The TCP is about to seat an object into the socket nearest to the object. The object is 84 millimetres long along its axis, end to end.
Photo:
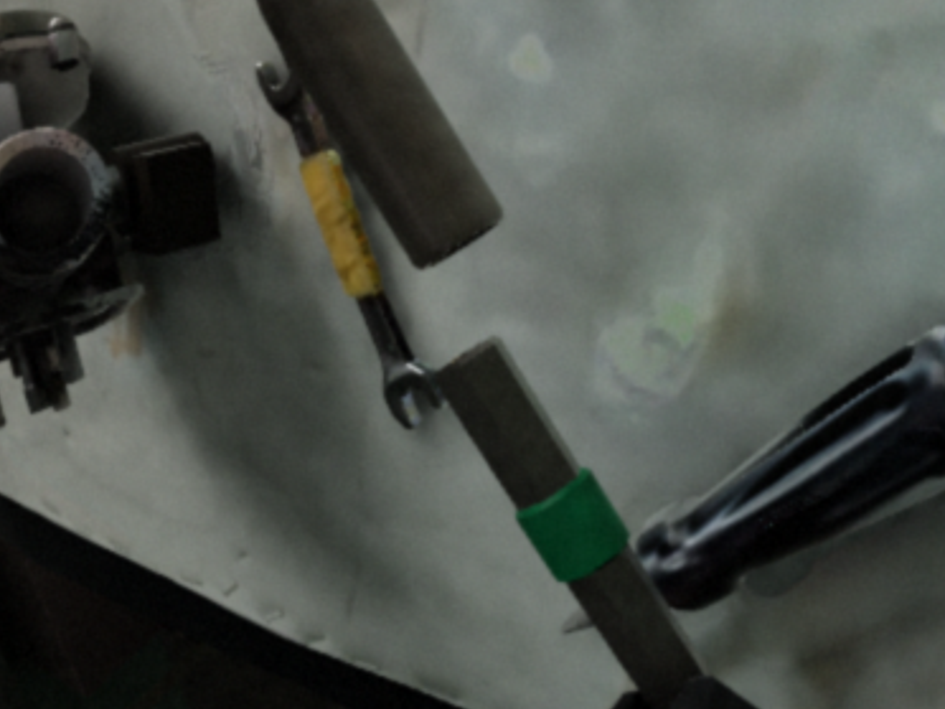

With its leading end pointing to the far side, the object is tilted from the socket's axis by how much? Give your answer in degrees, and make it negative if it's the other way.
0
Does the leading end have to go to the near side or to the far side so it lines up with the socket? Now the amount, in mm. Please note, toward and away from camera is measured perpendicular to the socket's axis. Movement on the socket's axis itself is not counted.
Hard to tell from this view: probably between 3 mm to the far side and 21 mm to the far side. A closer look or another angle would help.
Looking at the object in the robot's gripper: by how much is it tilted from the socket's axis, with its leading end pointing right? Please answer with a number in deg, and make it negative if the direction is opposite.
1
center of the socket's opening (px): (463, 244)
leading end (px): (464, 353)
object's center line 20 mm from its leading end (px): (556, 499)
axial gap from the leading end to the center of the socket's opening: 11 mm
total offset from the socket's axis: 9 mm
